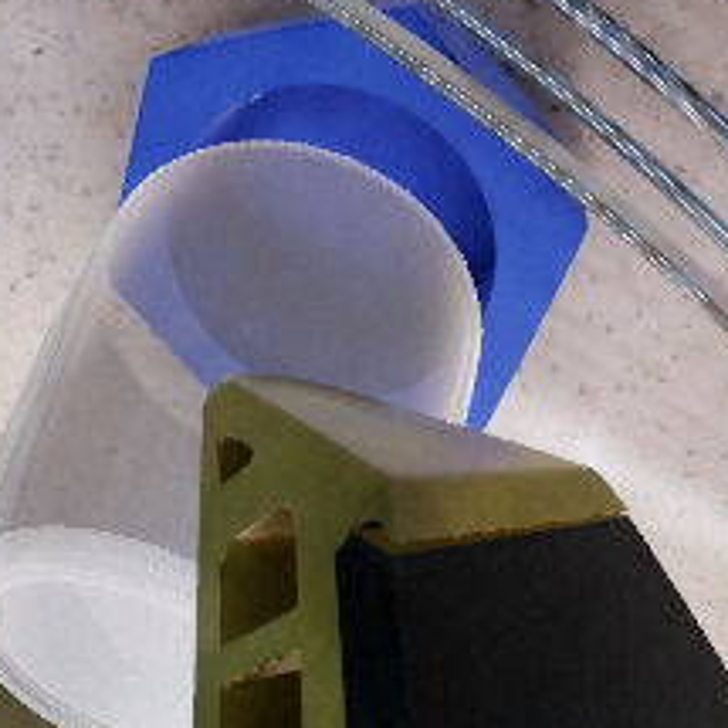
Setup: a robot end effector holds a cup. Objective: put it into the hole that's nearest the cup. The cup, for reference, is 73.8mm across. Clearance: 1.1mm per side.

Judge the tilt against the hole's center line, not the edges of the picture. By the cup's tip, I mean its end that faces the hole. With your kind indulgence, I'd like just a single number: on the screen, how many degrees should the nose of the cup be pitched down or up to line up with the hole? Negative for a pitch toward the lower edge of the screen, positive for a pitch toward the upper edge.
-8°
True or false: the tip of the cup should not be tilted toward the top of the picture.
True
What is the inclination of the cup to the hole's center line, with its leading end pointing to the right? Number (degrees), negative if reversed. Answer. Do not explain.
-3
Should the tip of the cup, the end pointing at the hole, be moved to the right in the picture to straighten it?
Yes
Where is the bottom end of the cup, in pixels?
(283, 322)
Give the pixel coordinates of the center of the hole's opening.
(324, 251)
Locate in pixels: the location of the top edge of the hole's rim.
(332, 84)
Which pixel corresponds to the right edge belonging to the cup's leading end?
(479, 350)
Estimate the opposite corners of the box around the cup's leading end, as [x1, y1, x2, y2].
[101, 139, 480, 466]
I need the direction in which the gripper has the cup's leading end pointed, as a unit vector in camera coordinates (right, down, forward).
[0.29, -0.66, 0.70]
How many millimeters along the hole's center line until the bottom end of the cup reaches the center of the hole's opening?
35.6 mm
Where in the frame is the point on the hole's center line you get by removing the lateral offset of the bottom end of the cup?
(278, 318)
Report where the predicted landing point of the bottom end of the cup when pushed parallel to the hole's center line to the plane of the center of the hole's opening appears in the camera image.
(328, 254)
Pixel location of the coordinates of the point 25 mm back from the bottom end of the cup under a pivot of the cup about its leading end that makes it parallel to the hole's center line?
(239, 387)
